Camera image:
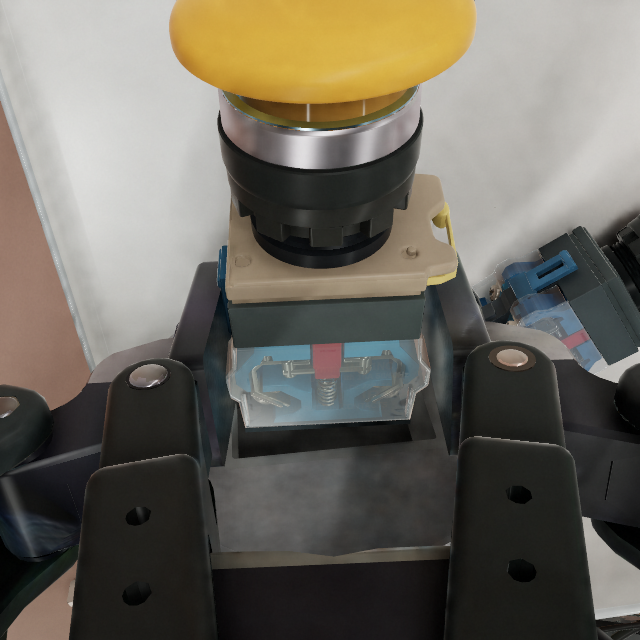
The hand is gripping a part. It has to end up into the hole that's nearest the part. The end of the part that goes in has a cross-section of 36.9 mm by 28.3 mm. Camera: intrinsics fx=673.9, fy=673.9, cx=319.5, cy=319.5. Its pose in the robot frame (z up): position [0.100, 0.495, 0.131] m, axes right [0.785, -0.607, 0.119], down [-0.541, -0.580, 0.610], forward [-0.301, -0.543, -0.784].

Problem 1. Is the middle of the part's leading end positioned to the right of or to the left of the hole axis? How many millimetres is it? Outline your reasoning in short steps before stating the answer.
Leading end at [324, 375], hole at [325, 392]
Gap along the axis ≈ 4.6 mm
Pushed straight in, it lands at [324, 391]
Its miss has a component of 1.6 px to the left
Scale that way ≈ 4.67 px/mm
Offset = 1.6 / 4.67 = 0.3 mm
Answer: 0.3 mm left
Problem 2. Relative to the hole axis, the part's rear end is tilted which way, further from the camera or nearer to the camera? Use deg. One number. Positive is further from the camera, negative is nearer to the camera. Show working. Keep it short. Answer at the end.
If it were straight, the part would be seen about 47° from end-on
It's seen about 38° from end-on
Its rear end leans 47 - 38 = 9° nearer to the camera, so its leading end points further from the camera
Answer: -9
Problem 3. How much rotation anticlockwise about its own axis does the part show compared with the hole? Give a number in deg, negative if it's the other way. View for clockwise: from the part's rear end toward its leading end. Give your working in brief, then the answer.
Across its leading end, its midline runs from [247, 378] to [399, 371]
Matched to the hole, that would run from [247, 382] to [399, 367]
So it's rolled about 4° clockwise
Answer: -4
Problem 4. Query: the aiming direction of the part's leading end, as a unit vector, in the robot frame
[-0.58, -0.80, -0.16]
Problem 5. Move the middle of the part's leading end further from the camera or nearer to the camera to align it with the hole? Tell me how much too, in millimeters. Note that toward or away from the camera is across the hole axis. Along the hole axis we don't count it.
0.4 mm nearer
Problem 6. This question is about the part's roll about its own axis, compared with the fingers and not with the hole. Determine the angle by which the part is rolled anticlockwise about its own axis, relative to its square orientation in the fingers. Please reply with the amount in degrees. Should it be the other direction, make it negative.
2
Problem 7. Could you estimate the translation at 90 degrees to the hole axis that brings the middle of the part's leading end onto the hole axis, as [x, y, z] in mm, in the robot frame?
[0.2, -0.2, 0.4]
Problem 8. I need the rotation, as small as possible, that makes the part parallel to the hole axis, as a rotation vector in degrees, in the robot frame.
[-7, 6, -1]
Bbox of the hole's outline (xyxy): [230, 337, 437, 459]
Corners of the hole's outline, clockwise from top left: [230, 352], [402, 337], [437, 438], [232, 459]
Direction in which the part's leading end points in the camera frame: [0.01, 0.68, 0.74]
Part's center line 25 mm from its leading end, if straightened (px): [322, 276]
